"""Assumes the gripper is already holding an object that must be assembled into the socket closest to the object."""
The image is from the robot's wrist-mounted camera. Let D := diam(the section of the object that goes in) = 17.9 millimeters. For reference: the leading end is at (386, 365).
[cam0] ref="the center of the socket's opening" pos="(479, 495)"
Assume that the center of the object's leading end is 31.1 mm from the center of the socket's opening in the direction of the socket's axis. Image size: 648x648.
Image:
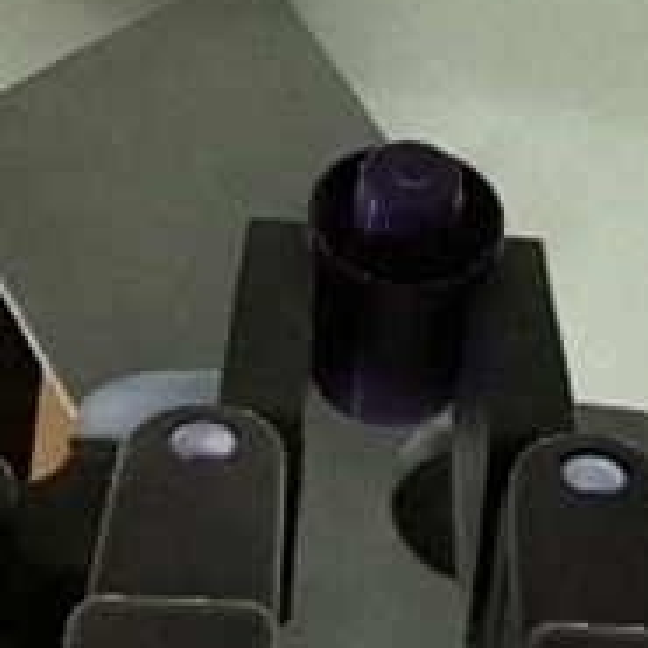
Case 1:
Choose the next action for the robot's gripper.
Tilt the object's rear end 17° to the near side, pivoting on its leading end. Shift the object 13 mm right and 3 mm to the near side. Then guide it straight in.
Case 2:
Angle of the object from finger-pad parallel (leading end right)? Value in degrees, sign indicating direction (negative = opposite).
-1
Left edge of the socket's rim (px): (391, 476)
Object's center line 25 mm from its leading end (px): (408, 204)
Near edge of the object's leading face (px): (371, 428)
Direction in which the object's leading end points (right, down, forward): [-0.13, 0.55, 0.83]
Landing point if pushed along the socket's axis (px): (378, 450)
